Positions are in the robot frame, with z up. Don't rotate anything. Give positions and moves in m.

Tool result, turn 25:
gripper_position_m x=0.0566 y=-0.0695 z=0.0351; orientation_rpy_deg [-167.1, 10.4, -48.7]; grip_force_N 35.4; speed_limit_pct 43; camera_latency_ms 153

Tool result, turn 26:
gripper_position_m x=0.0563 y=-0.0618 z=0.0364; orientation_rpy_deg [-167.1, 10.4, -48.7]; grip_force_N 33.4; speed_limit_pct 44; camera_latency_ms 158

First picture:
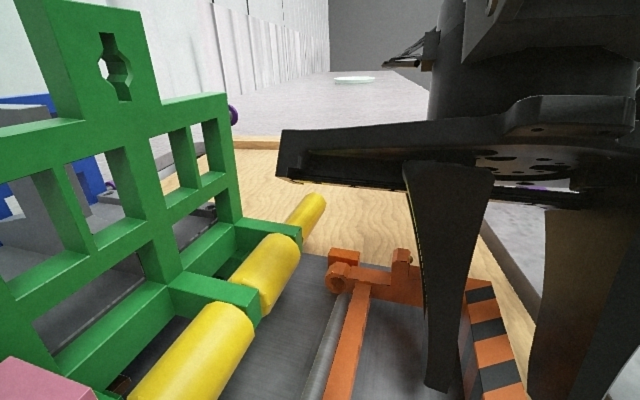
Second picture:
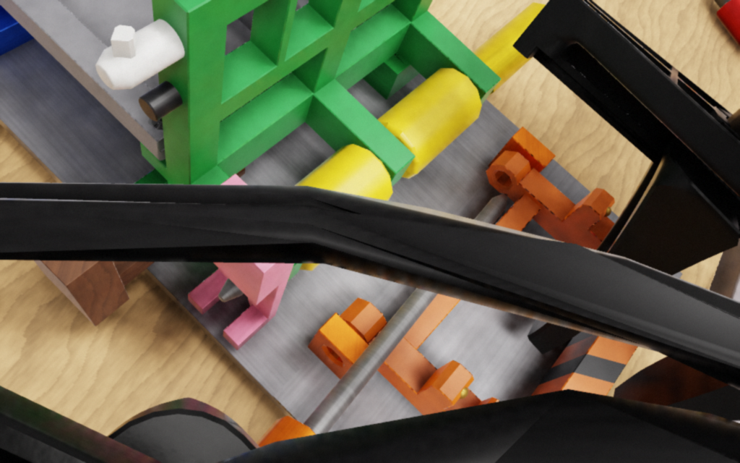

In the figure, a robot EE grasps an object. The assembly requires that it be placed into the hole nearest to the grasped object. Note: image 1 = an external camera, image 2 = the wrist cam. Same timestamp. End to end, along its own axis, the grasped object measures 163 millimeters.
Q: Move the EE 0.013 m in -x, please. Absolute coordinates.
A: x=0.0433 y=-0.0618 z=0.0364
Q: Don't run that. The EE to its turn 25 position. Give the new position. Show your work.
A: Now at x=0.0563 y=-0.0618 z=0.0364
Move by x=0.0003 y=-0.0077 z=-0.0013
x: 0.0563 + 0.0003 = 0.0566
y: -0.0618 - 0.0077 = -0.0695
z: 0.0364 - 0.0013 = 0.0351
Answer: x=0.0566 y=-0.0695 z=0.0351
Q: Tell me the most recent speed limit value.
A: 44%
